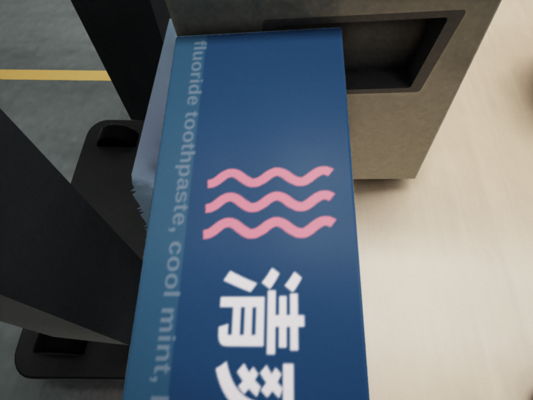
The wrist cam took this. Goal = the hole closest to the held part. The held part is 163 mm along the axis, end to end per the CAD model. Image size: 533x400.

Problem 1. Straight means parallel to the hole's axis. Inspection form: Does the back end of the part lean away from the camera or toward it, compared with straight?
The back end leans 5° away from the camera.
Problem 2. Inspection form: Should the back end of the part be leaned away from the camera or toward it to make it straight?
The back end should be leaned 5° toward the camera.
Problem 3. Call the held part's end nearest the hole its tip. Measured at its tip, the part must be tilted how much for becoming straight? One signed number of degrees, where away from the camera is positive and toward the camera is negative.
+5°
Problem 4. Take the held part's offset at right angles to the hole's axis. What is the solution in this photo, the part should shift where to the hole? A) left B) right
B
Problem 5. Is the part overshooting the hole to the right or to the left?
left
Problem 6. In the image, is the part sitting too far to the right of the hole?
No
